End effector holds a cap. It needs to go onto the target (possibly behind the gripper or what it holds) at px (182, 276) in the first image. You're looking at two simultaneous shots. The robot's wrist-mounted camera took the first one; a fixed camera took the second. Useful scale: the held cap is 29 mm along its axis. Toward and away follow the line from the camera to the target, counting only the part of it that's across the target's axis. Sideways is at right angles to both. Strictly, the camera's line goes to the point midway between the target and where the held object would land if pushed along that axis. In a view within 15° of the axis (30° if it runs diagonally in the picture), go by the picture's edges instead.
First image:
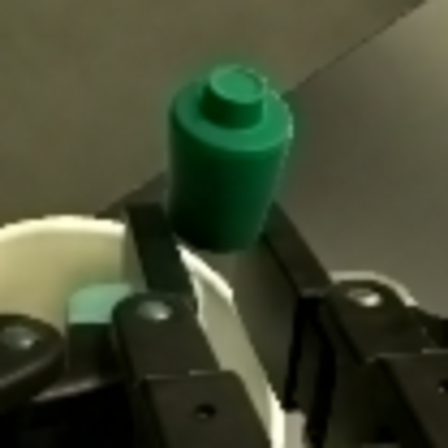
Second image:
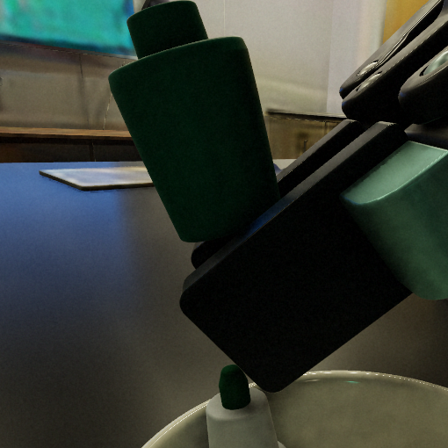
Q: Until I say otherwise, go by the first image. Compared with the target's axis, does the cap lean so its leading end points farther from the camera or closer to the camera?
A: Closer
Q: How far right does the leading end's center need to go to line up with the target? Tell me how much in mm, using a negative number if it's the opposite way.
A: -2
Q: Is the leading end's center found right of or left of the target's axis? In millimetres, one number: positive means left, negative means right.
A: -2
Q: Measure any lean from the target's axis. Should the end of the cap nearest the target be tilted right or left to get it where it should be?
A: left
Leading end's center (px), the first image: x=213, y=219
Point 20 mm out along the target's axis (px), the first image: x=198, y=231
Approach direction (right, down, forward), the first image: [-0.02, 0.58, 0.81]
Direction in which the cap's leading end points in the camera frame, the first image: [-0.01, 0.82, 0.57]
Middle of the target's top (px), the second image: x=232, y=367
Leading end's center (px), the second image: x=232, y=222
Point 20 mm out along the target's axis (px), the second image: x=231, y=257
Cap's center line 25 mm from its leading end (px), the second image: x=166, y=43
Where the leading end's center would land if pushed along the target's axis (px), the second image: x=233, y=362
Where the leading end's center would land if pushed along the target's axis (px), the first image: x=191, y=277
